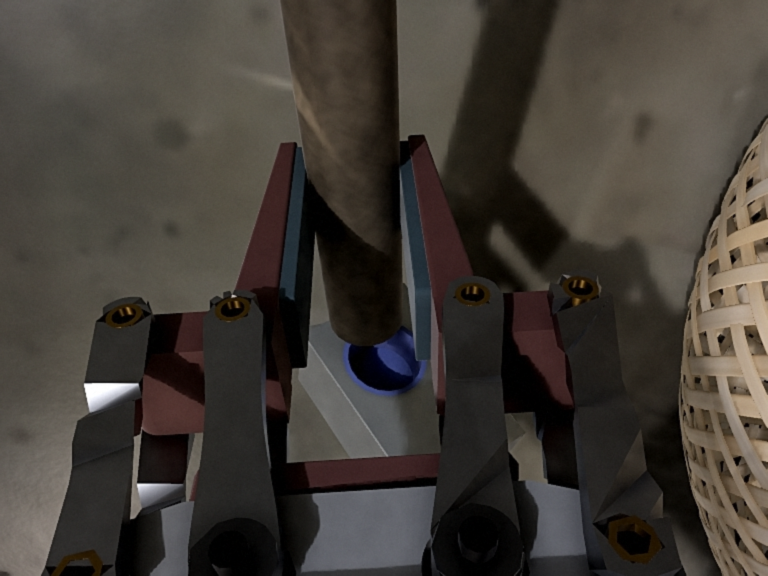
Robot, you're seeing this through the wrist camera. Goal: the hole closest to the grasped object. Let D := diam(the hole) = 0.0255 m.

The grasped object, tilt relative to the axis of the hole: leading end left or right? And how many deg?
Right, 10°

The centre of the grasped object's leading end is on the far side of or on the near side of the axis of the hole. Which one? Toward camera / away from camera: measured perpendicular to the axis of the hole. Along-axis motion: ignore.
Far side

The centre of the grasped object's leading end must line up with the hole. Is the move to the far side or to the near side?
Near side

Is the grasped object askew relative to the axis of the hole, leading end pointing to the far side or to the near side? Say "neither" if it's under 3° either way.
neither

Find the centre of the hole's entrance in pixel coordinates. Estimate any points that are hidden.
(385, 357)

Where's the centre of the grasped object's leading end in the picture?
(366, 318)

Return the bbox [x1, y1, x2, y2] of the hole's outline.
[348, 325, 421, 390]

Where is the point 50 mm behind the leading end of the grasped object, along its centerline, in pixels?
(356, 208)

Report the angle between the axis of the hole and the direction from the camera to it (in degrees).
30°

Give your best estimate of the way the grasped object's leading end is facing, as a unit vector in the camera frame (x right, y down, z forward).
[0.03, 0.62, 0.79]

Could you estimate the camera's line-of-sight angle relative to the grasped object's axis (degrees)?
35°

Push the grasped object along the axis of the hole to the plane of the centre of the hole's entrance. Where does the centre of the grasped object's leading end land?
(360, 345)

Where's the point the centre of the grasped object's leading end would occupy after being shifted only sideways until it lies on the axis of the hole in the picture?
(393, 330)

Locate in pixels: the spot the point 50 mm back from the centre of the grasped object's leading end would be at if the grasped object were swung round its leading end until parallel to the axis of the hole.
(390, 217)
